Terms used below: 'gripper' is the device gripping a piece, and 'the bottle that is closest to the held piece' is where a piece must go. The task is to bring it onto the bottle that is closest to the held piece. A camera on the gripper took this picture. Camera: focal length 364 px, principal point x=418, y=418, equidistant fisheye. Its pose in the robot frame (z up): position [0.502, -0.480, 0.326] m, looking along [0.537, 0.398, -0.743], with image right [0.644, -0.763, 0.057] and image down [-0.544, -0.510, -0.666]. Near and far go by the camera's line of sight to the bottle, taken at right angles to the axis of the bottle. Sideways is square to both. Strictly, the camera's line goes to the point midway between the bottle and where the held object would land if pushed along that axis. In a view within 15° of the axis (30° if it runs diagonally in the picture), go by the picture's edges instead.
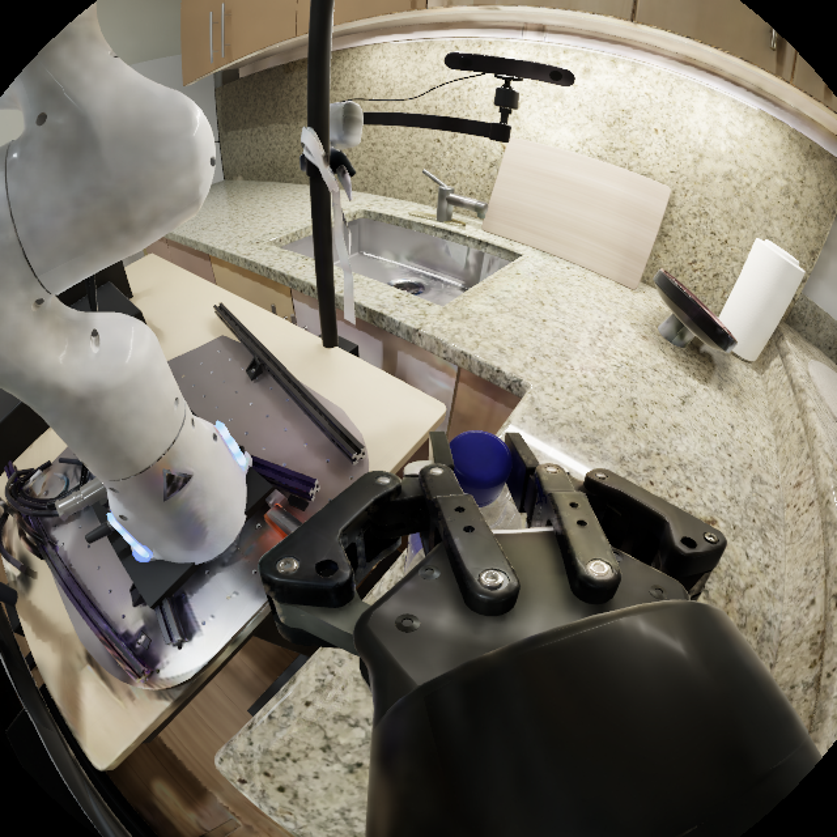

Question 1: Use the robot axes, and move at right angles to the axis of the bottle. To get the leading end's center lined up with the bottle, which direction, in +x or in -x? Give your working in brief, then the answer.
Move right ≈ 7.9 mm, along [0.30, -0.95, 0.00]
Move away from the camera ≈ 2.8 mm, along [0.95, 0.30, 0.00]
x: 7.9 × 0.3 + 2.8 × 0.95 = 5.0 mm
Final answer: +x

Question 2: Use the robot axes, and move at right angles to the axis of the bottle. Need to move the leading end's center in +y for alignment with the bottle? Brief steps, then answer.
Move right ≈ 7.9 mm, along [0.30, -0.95, 0.00]
Move away from the camera ≈ 2.8 mm, along [0.95, 0.30, 0.00]
y: 7.9 × -0.95 + 2.8 × 0.3 = -6.7 mm
Final answer: No

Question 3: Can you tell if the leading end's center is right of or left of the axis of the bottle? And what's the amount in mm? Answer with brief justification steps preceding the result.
Leading end at x=472, y=480, bottle at x=488, y=485
Gap along the axis ≈ 3.4 mm
Pushed straight on, it lands at x=471, y=484
Its miss has a component of 16.1 px left
Scale that way ≈ 2.03 px/mm
Offset = 16.1 / 2.03 = 7.9 mm
Final answer: Left, 7.9 mm

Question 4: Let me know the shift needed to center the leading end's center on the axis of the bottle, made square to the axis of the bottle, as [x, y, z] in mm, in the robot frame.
[5.1, -6.7, 0.0]

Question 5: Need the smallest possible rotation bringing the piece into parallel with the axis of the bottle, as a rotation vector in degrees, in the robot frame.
[0, 2, 0]
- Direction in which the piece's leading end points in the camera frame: [-0.03, 0.64, 0.77]
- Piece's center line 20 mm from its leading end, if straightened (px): x=480, y=456
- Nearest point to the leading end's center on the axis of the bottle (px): x=489, y=481
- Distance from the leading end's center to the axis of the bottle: 8.4 mm
